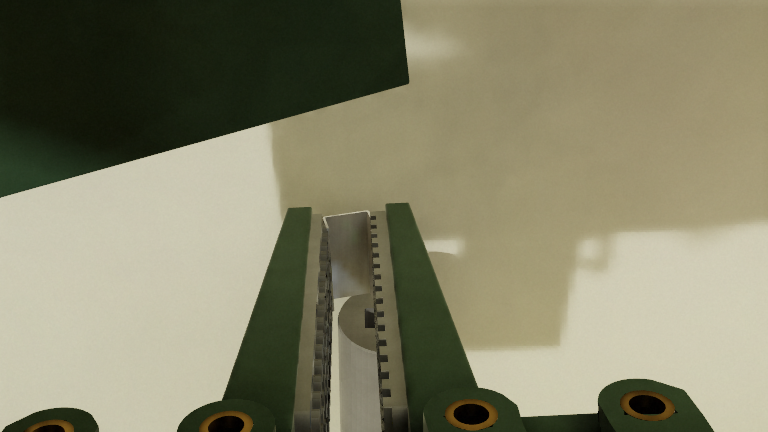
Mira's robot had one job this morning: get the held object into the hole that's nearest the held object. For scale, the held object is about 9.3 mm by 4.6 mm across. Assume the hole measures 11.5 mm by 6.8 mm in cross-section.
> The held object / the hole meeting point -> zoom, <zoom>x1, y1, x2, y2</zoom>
<zoom>230, 170, 480, 420</zoom>
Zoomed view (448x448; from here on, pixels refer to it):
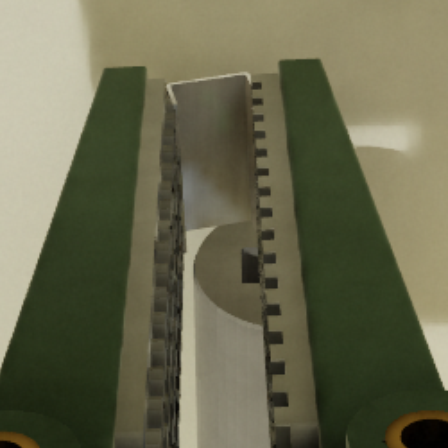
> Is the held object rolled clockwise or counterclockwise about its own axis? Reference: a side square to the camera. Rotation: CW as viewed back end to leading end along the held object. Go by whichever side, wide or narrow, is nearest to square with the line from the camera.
Counterclockwise
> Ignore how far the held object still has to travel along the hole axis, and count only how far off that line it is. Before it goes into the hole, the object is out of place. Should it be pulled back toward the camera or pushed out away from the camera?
Pushed out
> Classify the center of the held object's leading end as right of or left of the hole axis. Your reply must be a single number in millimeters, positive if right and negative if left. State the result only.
-8.2
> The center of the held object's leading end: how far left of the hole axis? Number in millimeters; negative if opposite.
+8.2
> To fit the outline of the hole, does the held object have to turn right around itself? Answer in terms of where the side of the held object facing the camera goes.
No
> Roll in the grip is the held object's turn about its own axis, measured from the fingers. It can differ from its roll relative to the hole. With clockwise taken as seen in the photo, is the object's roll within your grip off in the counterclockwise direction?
Yes
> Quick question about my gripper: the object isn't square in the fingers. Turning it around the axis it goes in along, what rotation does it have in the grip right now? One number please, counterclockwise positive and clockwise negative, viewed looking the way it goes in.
11°
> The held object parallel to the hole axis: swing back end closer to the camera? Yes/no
Yes
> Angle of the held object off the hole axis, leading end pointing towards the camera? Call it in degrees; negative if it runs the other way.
+4
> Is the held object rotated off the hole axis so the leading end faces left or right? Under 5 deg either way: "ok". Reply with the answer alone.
ok
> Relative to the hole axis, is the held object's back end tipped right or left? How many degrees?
2 deg left
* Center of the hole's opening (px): x=287, y=264
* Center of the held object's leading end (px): x=219, y=235
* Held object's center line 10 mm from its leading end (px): x=215, y=161
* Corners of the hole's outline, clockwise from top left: x=241, y=247, x=332, y=245, x=336, y=281, x=242, y=283
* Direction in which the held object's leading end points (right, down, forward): [0.03, 0.87, 0.50]
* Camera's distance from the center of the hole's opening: 19.9 cm
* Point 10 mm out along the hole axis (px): x=289, y=201
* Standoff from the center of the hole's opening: 13.4 mm
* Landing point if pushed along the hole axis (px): x=220, y=322
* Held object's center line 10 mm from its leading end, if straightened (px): x=218, y=165
